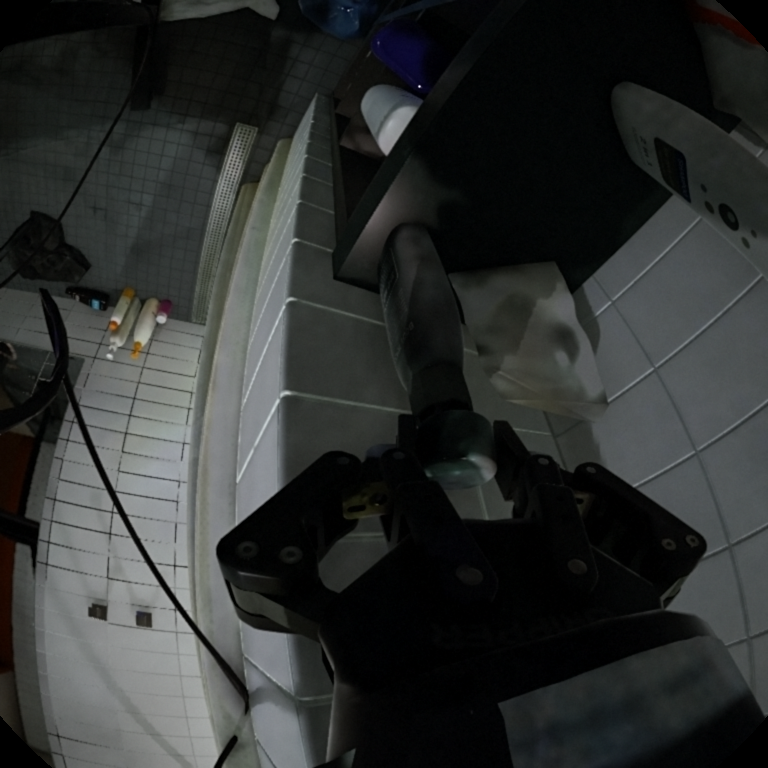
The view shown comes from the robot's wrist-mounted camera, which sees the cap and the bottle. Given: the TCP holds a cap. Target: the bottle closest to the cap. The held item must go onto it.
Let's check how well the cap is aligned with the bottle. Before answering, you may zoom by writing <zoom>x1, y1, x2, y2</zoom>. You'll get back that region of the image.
<zoom>370, 320, 540, 490</zoom>
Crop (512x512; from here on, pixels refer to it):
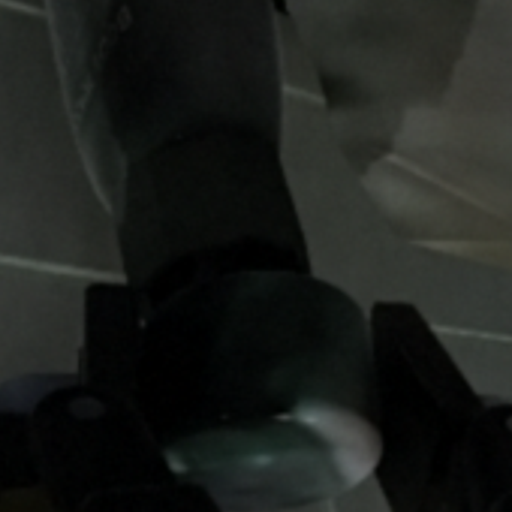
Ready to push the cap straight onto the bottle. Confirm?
Not yet. Tilt the cap's rear end 9 degrees to the right and 7 degrees away from the viewer, pivoting on its leading end. Move the cap 2.6 mm to the left and 5.1 mm away from the viewer. Then push it straight on.
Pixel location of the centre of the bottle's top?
(225, 287)
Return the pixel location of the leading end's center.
(253, 332)
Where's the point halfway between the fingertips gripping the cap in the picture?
(245, 344)
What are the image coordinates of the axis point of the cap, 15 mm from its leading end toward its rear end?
(258, 419)
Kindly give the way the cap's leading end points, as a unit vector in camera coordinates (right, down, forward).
[0.05, -0.78, 0.62]
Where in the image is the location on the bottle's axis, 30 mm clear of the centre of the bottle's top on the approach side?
(268, 458)
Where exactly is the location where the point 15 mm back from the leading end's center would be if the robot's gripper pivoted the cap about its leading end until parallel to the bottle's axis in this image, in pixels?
(276, 421)
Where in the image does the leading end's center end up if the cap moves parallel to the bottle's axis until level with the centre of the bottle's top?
(237, 269)
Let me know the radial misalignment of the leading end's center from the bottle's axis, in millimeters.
5.7
